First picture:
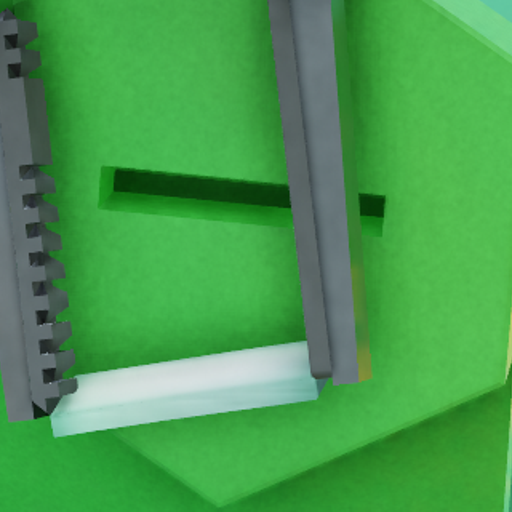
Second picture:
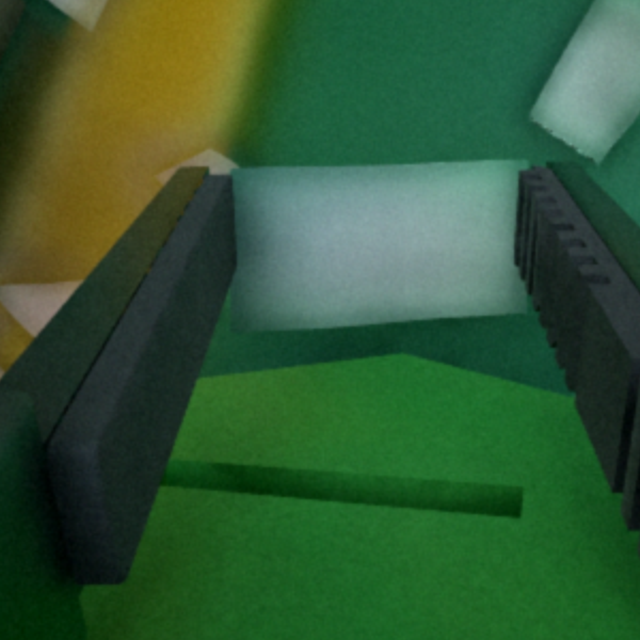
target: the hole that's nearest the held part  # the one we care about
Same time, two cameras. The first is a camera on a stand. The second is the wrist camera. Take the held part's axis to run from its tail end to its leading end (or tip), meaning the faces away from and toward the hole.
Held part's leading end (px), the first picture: (208, 364)
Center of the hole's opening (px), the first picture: (241, 201)
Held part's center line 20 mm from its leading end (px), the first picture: (187, 405)
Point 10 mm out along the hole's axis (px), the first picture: (230, 216)
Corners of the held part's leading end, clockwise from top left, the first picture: (76, 373), (337, 335), (341, 356), (80, 393)
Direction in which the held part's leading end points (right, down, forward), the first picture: [0.08, -0.22, 0.97]
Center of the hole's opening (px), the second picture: (327, 485)
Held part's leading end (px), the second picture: (379, 324)
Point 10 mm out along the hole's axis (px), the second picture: (324, 398)
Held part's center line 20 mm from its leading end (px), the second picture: (374, 169)
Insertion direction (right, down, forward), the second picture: [0.02, 0.97, 0.22]
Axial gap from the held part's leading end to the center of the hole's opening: 1.19 cm
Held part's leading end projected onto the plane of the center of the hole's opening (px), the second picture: (381, 410)
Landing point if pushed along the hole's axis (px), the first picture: (221, 343)
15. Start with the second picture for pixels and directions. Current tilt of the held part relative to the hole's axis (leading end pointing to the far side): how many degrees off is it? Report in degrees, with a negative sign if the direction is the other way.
-1.4
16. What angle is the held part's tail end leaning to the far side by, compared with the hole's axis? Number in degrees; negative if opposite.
1.4
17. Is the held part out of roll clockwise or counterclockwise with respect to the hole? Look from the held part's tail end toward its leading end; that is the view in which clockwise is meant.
Counterclockwise
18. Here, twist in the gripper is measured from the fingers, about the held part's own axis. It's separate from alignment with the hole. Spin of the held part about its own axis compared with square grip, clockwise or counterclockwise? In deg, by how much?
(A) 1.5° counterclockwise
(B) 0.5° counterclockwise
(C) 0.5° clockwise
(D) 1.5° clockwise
A
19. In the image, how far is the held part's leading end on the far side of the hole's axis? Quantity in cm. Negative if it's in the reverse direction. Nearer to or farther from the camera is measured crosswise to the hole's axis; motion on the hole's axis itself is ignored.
2.03
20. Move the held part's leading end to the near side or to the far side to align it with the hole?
Near side
